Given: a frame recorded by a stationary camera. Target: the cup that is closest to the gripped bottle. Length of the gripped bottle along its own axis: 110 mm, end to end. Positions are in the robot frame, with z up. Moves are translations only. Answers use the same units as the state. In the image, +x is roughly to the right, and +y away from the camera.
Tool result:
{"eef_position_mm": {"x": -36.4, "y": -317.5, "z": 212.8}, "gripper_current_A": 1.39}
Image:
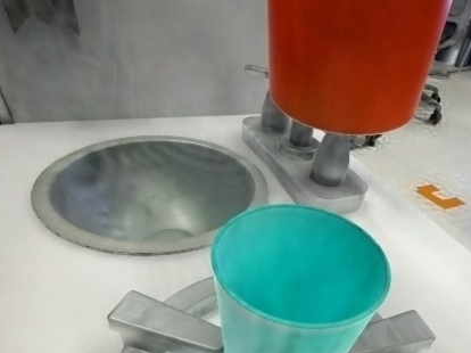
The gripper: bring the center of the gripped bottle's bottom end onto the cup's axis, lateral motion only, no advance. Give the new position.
{"x": -39.3, "y": -336.9, "z": 212.8}
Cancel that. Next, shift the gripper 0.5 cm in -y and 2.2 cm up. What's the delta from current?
{"x": 0.0, "y": -5.0, "z": 22.0}
